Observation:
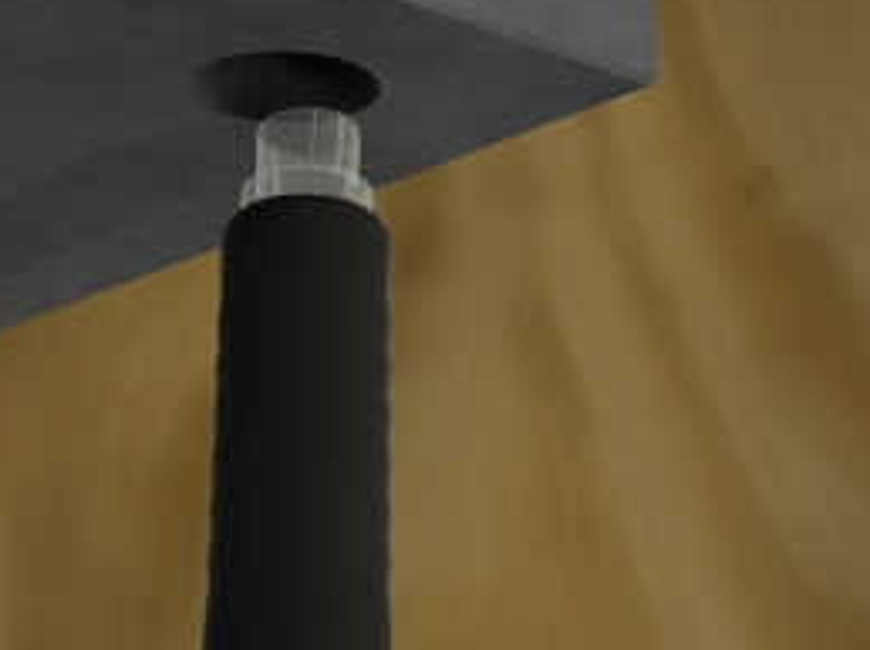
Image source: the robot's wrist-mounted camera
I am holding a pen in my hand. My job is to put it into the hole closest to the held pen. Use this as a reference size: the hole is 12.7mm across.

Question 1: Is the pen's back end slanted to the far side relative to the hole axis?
No
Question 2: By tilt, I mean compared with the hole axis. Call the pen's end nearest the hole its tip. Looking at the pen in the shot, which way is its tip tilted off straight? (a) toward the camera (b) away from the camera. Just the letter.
b
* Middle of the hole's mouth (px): (283, 88)
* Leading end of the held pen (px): (308, 131)
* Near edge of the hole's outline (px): (283, 51)
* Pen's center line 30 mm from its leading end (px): (298, 581)
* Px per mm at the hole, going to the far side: 5.6
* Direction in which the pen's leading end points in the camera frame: [0.04, -0.88, 0.47]
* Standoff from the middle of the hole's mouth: 3 mm
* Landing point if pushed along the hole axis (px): (309, 90)
